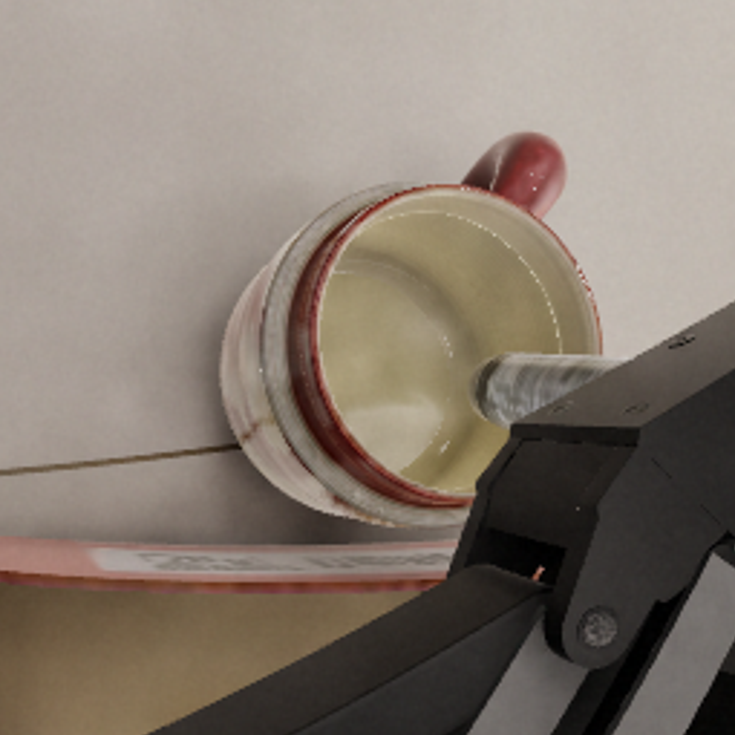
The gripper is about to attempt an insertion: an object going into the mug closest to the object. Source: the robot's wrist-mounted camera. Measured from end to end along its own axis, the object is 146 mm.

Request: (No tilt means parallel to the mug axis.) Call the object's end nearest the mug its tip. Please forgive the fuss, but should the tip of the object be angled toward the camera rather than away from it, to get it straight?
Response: Yes
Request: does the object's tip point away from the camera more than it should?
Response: yes
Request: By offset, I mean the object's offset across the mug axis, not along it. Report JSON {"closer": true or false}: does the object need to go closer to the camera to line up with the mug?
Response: {"closer": true}
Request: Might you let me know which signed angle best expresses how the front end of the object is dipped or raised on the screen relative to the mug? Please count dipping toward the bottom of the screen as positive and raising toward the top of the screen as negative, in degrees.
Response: -8°
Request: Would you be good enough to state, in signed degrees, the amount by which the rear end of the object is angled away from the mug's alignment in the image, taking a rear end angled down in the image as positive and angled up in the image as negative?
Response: +8°
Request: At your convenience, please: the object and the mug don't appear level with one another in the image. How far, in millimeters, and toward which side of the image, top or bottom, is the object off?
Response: Toward the bottom, 13.1 mm
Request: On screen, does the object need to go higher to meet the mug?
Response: Yes
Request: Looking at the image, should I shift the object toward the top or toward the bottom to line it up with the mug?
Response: Shift it toward the top of the image.
